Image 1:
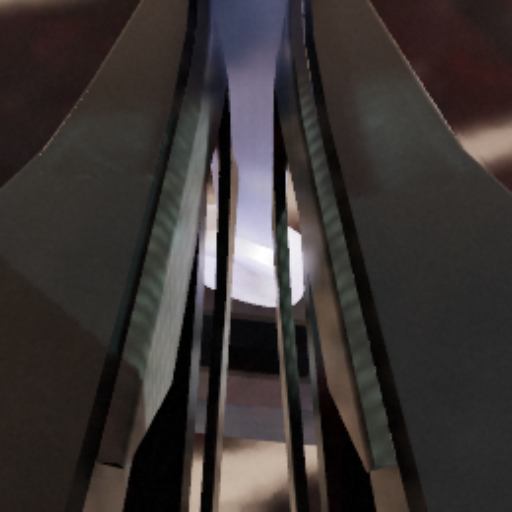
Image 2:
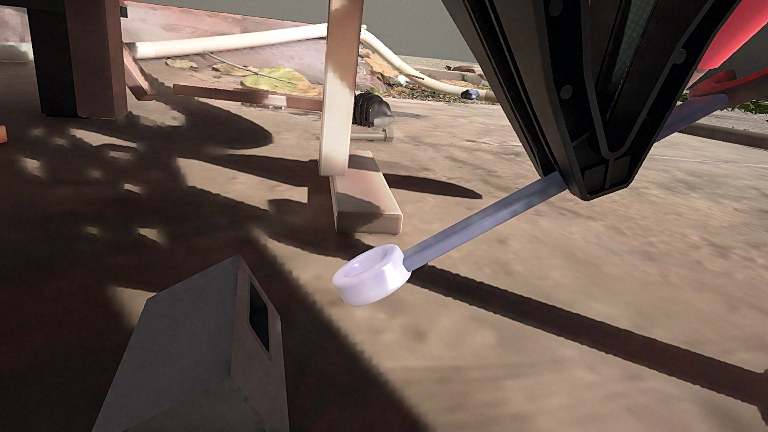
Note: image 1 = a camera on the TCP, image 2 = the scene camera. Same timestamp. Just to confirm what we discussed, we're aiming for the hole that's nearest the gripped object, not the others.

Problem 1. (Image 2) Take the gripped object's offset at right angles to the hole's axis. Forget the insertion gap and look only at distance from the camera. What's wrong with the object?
Too far from the camera.
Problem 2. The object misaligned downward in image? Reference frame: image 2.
Yes
